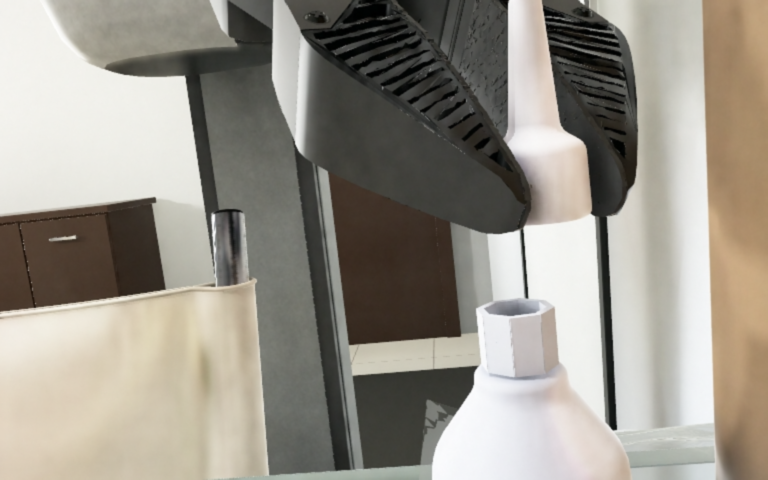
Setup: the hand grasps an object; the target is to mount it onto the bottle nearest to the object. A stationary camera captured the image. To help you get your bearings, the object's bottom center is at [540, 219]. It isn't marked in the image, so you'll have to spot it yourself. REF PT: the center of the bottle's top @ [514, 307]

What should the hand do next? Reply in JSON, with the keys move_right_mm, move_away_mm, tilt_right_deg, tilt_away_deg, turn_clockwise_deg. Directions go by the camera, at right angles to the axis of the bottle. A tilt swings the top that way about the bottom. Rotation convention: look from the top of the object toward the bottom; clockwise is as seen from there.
{"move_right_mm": -6.3, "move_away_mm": -6.9, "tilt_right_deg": 0, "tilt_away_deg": 0, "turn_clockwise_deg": 0}
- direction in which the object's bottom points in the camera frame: [0.11, 0.98, 0.14]
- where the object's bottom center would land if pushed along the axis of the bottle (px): [546, 297]
